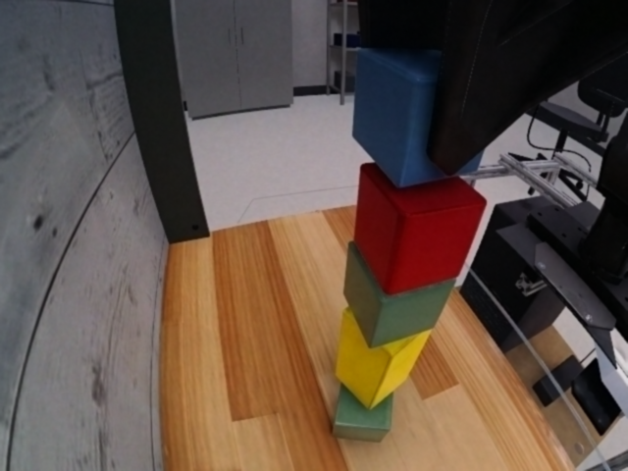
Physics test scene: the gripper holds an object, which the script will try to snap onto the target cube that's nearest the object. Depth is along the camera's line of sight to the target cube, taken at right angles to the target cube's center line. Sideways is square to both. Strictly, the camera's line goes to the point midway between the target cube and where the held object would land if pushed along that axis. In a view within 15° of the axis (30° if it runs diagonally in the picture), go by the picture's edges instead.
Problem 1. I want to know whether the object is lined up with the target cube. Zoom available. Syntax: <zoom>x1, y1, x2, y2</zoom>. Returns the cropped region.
<zoom>320, 40, 560, 280</zoom>
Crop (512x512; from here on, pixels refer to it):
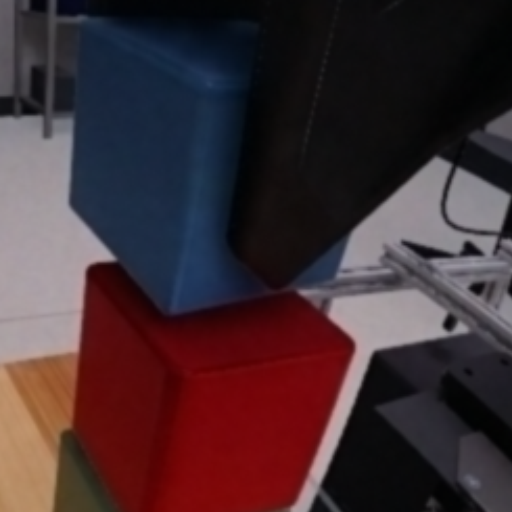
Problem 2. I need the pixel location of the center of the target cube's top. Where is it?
(220, 299)
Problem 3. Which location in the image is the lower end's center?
(200, 242)
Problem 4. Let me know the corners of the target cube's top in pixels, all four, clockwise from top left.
(78, 261), (246, 247), (366, 346), (179, 377)
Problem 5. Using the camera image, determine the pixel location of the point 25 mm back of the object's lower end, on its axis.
(230, 75)
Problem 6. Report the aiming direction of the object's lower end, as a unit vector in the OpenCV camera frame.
[0.01, 0.69, 0.73]
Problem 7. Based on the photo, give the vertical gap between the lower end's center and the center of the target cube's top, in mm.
4.5 mm
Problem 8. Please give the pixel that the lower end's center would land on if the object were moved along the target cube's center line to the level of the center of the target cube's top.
(195, 270)
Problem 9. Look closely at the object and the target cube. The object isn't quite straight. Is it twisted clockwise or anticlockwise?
anticlockwise
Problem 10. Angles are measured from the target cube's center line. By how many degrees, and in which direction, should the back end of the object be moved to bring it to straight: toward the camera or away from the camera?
8°, away from the camera
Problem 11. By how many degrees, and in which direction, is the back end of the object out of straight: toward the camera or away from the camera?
8°, toward the camera
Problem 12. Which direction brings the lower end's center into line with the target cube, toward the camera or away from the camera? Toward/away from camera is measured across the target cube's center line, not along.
Toward
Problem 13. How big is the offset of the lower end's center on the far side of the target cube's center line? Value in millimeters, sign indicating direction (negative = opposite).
7.7
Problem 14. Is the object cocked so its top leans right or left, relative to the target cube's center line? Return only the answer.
Right
